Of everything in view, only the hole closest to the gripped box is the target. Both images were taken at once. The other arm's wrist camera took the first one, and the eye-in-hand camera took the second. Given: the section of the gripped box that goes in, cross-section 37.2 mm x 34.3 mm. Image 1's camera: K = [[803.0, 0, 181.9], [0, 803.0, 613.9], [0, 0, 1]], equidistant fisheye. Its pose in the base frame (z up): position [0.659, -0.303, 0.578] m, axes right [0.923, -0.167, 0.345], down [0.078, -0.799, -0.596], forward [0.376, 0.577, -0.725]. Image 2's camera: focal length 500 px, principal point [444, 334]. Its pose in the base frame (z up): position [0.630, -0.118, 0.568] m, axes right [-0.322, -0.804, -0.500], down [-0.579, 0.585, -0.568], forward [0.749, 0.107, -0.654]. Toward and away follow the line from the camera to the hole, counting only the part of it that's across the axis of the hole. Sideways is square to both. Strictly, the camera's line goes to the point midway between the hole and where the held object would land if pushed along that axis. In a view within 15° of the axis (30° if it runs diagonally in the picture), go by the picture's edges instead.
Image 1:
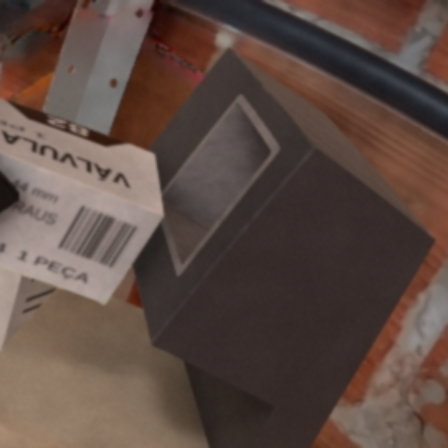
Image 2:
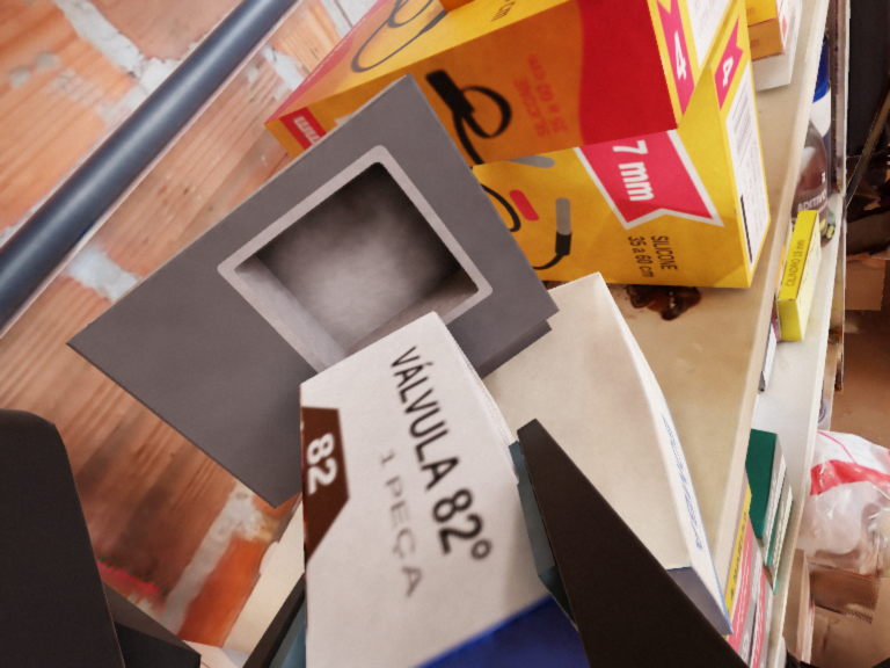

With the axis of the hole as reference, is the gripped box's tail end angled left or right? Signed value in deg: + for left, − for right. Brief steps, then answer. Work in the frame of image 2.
Leading end at [403, 394]
50 mm back along its center line: [454, 573]
If it were straight, that would be at [437, 559]
The difference has a component of 15.5 px right
At about 6.31 px/mm, that's 15.5 / 6.31 = 2.5 mm
Its tail end leans asin(2.5 / 50) = 3° that way, so its leading end points left
So: -3

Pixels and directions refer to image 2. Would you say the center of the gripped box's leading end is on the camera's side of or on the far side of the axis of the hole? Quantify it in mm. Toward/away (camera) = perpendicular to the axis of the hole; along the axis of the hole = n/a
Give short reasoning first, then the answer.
Image 2: leading end at [403, 394], hole at [363, 280]
Image 1: leading end at [131, 227], hole at [211, 178]
Let g be the gap along the axis, d the offset away from image 2's camera, and s the offset to the right in image 2
s ≈ 5.2 mm
In image 2 it looks 28.6 mm out along the axis: 0.31 g + 0.95 d - 0.07 s = 28.6
In image 1 it looks 11.8 mm out along the axis: 0.92 g + 0.26 d - 0.28 s = 11.8
Solving: g = 6.4 mm, d = 28.4 mm
So: Far side, 28.4 mm

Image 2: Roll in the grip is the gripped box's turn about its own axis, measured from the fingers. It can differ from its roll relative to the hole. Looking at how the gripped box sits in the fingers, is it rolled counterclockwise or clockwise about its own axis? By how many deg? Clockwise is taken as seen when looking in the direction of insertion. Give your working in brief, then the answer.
Across its leading end, its midline runs from [338, 430] to [469, 357]
Square in the fingers, that would run from [344, 436] to [465, 351]
So it's rolled about 7° clockwise
So: Clockwise, 7°

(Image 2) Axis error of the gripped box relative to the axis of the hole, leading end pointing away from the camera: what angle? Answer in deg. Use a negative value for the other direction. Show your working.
If it were straight, the gripped box would be seen about 32° from end-on
It's seen about 37° from end-on
Its tail end leans 37 - 32 = 5° away from the camera, so its leading end points towards the camera
So: -5

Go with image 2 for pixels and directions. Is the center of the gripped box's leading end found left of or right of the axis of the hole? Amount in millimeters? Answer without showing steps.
Right, 5.2 mm

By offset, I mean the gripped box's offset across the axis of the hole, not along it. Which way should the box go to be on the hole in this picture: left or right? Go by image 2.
left

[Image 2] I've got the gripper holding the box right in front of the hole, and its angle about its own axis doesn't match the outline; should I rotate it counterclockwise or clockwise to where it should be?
Rotate it 7° counterclockwise.

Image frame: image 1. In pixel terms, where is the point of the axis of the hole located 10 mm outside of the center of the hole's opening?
[181, 161]

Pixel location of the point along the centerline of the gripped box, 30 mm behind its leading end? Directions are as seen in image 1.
[36, 191]

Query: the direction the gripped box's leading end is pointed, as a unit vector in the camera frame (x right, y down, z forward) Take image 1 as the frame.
[0.85, 0.18, 0.50]

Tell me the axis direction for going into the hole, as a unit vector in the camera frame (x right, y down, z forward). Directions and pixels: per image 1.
[0.80, 0.23, 0.55]

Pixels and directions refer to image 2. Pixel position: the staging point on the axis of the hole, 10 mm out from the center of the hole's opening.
[364, 295]

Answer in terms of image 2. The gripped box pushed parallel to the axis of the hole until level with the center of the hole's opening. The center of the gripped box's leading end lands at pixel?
[401, 381]

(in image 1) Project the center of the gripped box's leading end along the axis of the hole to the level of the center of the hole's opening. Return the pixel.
[149, 237]
